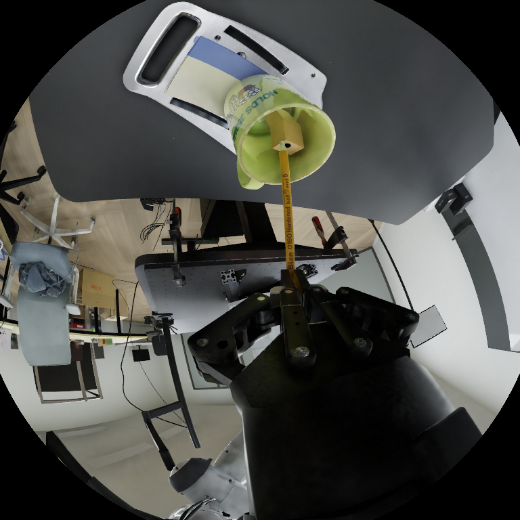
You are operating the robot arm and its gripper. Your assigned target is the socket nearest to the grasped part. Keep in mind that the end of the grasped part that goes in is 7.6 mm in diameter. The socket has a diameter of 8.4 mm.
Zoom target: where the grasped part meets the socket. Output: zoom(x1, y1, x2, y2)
zoom(230, 90, 330, 190)
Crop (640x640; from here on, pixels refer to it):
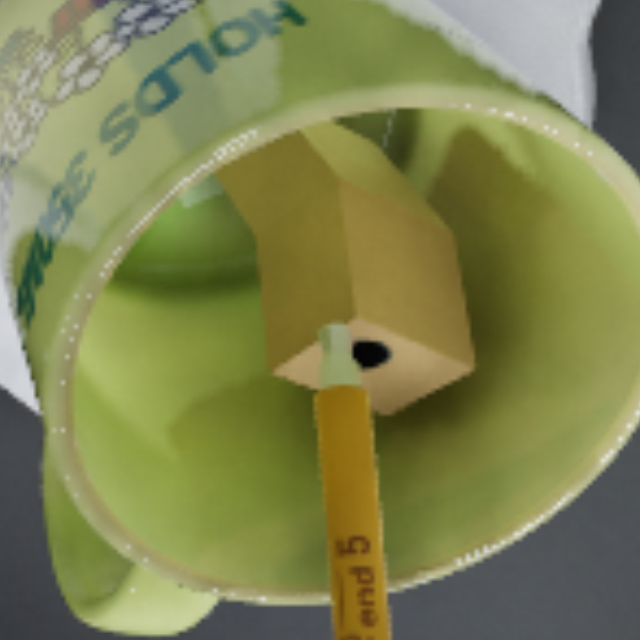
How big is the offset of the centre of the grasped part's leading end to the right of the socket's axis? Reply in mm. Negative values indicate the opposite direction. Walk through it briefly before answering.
Leading end at (334, 327), socket at (360, 355)
Gap along the axis ≈ 1.9 mm
Pushed straight in, it lands at (333, 317)
Its miss has a component of 22.5 px to the left
Scale that way ≈ 6.82 px/mm
Offset = 22.5 / 6.82 = 3.3 mm
Final answer: -3.3
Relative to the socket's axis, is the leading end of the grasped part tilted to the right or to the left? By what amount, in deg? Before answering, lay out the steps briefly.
Leading end at (334, 327)
30 mm back along its center line: (353, 515)
If it were straight, that would be at (353, 507)
The difference has a component of 1.9 px to the left
At about 7.37 px/mm, that's 1.9 / 7.37 = 0.3 mm
Its back end leans asin(0.3 / 30) = 1° that way, so its leading end points to the right
Final answer: right, 1°
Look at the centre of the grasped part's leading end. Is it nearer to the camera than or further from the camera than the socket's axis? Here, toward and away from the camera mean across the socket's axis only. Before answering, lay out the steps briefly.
Leading end at (334, 327), socket at (360, 355)
Gap along the axis ≈ 1.9 mm
Pushed straight in, it lands at (333, 317)
Its miss has a component of 40.4 px nearer to the camera
Scale that way ≈ 3.48 px/mm
Offset = 40.4 / 3.48 = 11.6 mm
Final answer: nearer
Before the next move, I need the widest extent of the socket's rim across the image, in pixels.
56 px
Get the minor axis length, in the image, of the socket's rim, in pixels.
28 px
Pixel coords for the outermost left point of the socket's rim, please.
(333, 357)
